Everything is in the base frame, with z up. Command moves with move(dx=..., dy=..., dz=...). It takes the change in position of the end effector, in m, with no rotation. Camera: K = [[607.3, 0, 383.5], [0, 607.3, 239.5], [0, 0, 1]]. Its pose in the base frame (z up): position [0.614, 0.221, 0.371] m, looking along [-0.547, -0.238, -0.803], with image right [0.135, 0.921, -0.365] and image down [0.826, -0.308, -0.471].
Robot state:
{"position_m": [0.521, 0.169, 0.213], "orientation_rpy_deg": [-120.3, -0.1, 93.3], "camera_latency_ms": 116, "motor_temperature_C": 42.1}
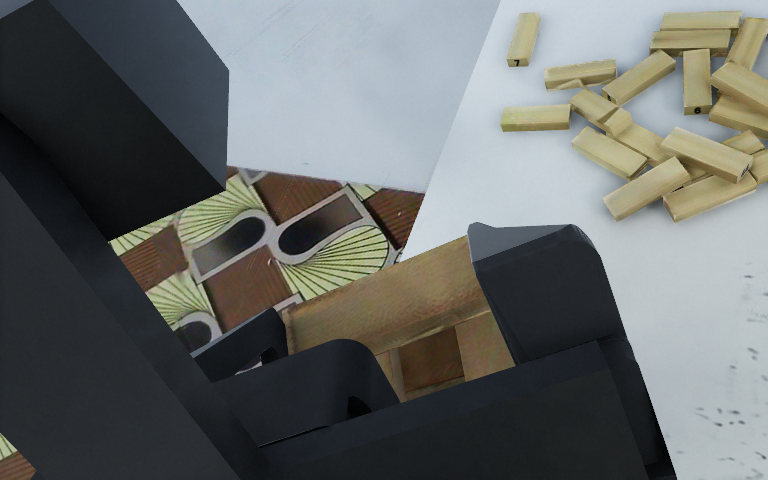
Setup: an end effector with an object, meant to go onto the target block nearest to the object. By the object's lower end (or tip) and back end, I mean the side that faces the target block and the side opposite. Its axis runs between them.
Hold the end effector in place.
move(dx=0.000, dy=0.000, dz=0.000)
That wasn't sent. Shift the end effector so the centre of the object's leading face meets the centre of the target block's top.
move(dx=-0.002, dy=-0.001, dz=-0.046)
